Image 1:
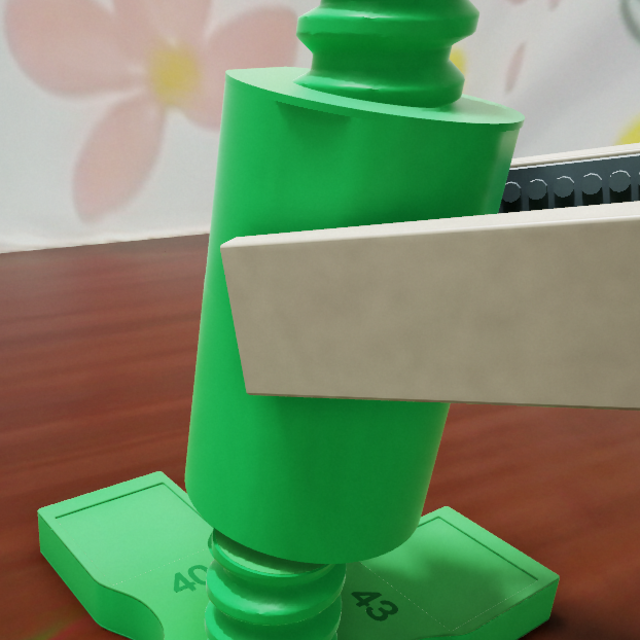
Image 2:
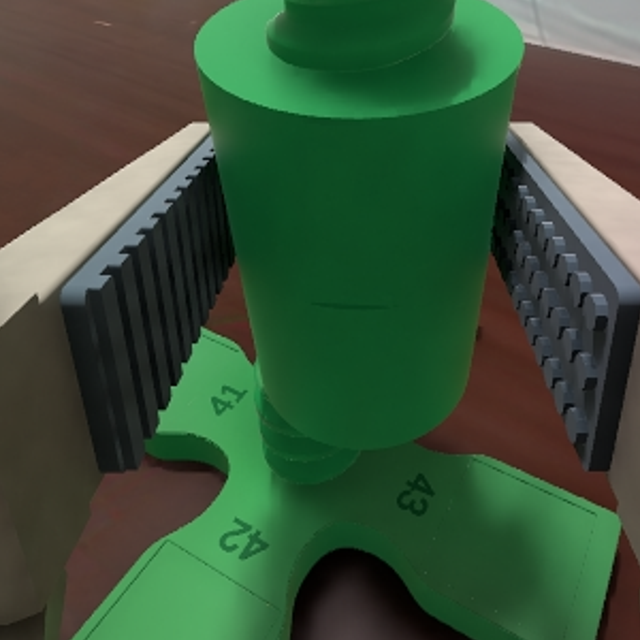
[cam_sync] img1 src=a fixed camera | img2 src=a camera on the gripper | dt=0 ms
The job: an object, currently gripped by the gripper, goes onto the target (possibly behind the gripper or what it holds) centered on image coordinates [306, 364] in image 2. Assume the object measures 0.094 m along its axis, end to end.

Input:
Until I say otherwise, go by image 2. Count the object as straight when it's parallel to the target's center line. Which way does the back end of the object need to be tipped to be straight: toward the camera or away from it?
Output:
The back end needs to be tipped away from the camera.

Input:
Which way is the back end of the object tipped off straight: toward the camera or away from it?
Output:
The back end is tipped toward the camera.

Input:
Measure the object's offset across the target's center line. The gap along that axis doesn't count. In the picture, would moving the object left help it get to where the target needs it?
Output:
Yes

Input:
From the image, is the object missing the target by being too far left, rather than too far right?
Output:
No

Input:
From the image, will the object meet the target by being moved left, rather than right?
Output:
Yes
